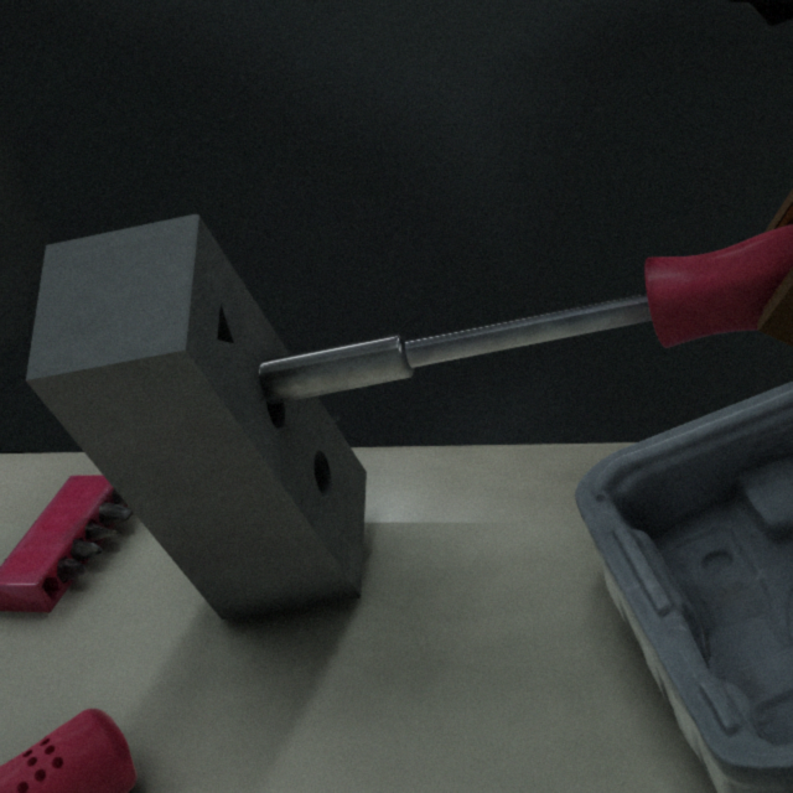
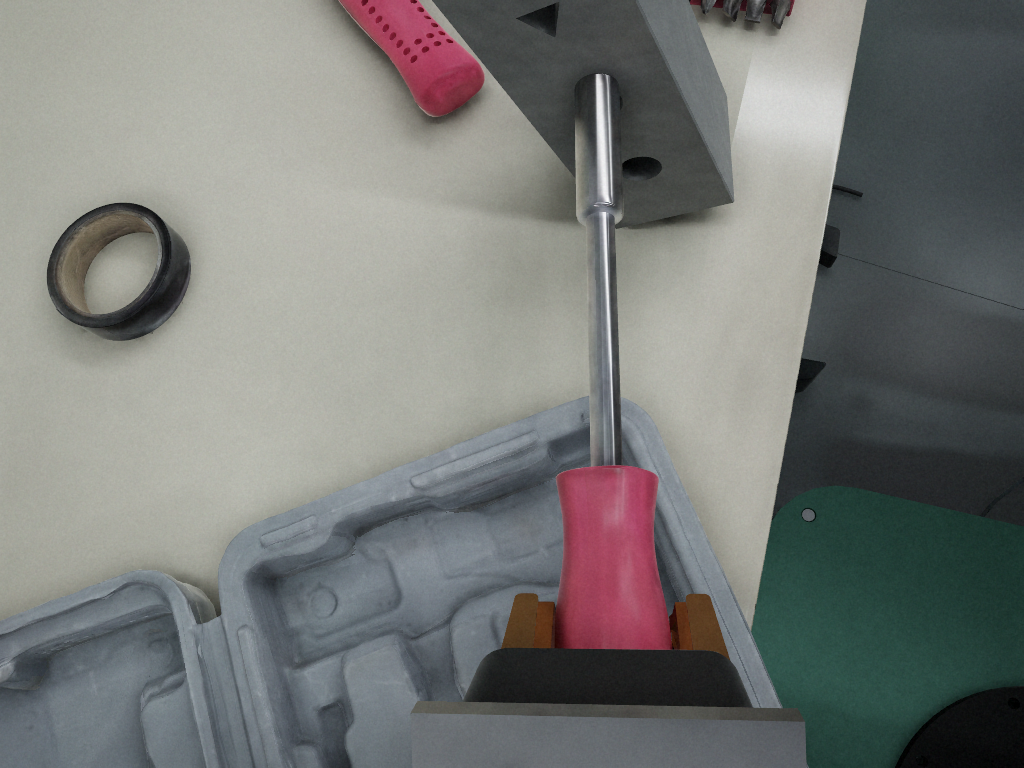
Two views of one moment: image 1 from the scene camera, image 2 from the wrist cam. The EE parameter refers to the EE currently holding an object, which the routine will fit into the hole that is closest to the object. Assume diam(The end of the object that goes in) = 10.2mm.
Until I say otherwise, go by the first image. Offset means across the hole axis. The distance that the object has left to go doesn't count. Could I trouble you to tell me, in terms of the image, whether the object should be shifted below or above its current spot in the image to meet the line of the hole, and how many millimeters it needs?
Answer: Below, 5.3 mm
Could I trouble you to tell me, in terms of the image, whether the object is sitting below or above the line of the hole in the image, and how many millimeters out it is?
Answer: Above, 5.3 mm
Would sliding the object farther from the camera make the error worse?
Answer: No
